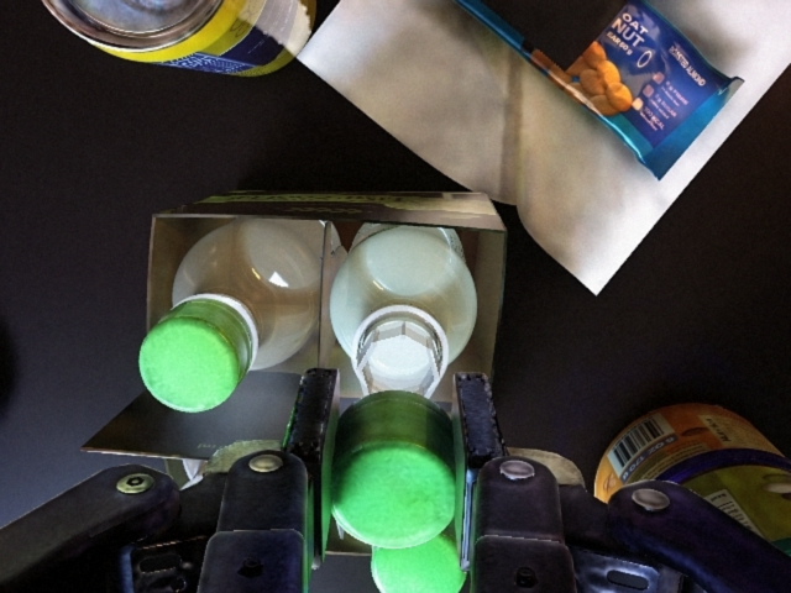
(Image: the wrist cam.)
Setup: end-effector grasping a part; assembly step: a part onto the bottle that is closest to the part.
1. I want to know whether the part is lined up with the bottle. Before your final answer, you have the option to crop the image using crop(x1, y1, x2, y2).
crop(250, 283, 560, 593)
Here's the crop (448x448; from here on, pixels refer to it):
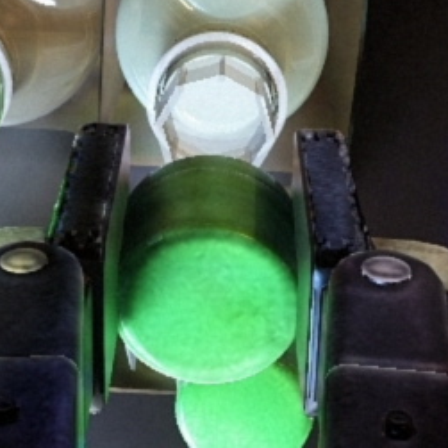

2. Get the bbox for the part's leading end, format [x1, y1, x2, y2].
[118, 153, 301, 310]

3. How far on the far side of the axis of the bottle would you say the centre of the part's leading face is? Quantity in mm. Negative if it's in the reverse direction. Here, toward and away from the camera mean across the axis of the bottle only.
3

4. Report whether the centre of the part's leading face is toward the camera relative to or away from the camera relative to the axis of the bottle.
Away

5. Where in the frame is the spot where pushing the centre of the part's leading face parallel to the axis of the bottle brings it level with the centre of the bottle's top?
(215, 147)

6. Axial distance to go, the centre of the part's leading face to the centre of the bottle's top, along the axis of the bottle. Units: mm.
37 mm

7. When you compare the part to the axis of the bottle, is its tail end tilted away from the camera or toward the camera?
Away

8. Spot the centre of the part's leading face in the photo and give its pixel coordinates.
(209, 234)

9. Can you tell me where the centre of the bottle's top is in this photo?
(214, 132)

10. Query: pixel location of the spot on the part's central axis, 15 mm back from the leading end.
(207, 297)
